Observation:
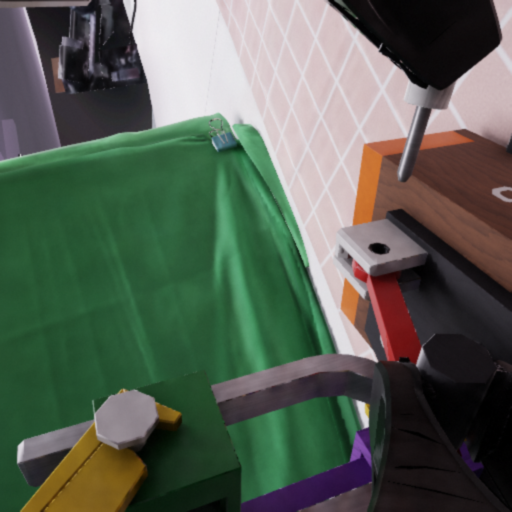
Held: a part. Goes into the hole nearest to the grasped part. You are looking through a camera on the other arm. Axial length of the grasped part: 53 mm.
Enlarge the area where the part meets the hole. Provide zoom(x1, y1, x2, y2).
zoom(300, 60, 500, 260)
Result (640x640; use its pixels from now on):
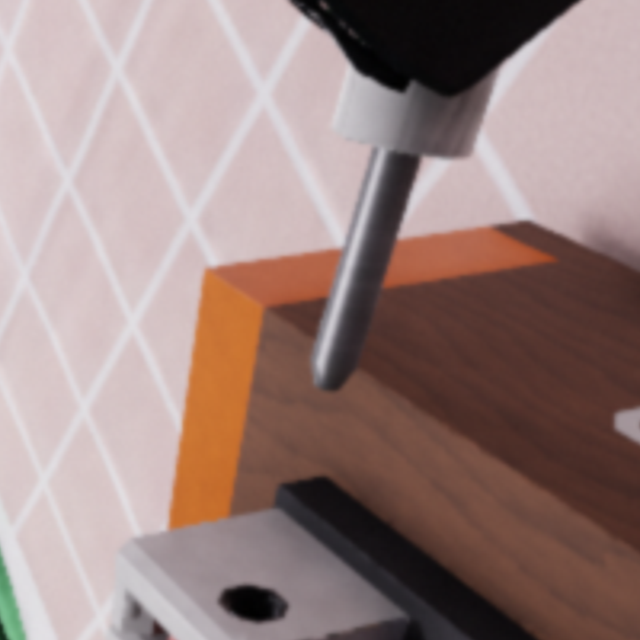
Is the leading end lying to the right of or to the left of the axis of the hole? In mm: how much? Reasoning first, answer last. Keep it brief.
Leading end at (326, 388), hole at (253, 604)
Gap along the axis ≈ 29.2 mm
Pushed straight in, it lands at (281, 608)
Its miss has a component of 28.4 px to the right
Scale that way ≈ 8.52 px/mm
Offset = 28.4 / 8.52 = 3.3 mm
=> 3.3 mm right
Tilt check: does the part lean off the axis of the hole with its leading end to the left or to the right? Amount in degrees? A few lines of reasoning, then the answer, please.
Leading end at (326, 388)
30 mm back along its center line: (411, 104)
If it were straight, that would be at (382, 110)
The difference has a component of 28.1 px to the right
At about 10.52 px/mm, that's 28.1 / 10.52 = 2.7 mm
Its rear end leans asin(2.7 / 30) = 5° that way, so its leading end points to the left
=> 5° left
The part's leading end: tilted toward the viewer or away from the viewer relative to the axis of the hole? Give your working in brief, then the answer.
If it were straight, the part would be seen about 66° from end-on
It's seen about 75° from end-on
Its rear end leans 75 - 66 = 9° away from the viewer, so its leading end points toward the viewer
=> Toward
